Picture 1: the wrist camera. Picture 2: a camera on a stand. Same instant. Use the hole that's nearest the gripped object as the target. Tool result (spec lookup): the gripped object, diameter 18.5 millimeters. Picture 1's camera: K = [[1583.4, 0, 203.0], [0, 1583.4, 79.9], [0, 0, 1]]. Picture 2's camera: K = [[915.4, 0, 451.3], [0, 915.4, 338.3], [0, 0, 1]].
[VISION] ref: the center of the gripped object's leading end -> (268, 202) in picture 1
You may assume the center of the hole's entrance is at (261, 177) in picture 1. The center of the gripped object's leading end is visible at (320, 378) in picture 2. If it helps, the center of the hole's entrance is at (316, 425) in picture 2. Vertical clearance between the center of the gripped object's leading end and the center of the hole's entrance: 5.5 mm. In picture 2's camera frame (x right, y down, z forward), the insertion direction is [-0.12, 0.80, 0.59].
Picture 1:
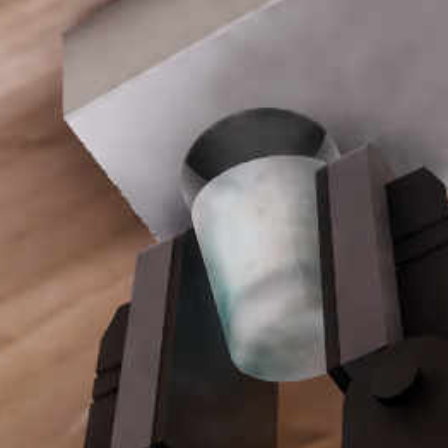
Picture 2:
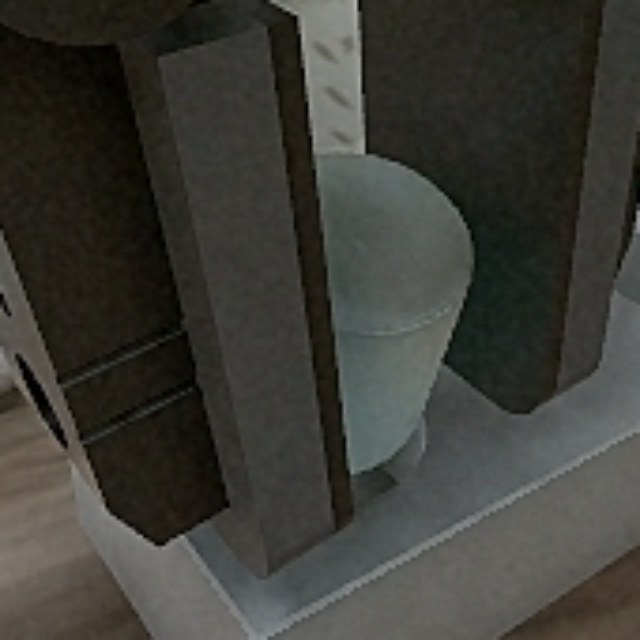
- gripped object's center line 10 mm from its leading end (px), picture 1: (285, 272)

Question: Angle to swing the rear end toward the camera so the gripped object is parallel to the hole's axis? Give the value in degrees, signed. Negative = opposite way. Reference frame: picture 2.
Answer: -20

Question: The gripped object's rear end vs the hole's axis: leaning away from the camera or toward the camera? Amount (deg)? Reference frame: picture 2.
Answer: toward, 20°
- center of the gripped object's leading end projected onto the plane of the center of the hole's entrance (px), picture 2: (318, 425)
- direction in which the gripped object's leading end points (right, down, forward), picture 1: [-0.17, -0.76, 0.62]
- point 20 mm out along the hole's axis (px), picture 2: (325, 231)
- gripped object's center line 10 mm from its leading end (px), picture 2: (339, 313)

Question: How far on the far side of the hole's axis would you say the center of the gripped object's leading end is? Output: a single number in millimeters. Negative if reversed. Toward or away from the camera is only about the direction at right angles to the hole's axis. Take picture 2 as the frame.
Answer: 0.0
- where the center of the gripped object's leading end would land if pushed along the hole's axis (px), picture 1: (262, 177)
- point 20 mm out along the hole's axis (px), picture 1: (282, 275)

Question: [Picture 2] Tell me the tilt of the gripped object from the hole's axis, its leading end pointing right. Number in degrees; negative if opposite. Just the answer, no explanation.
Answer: -7
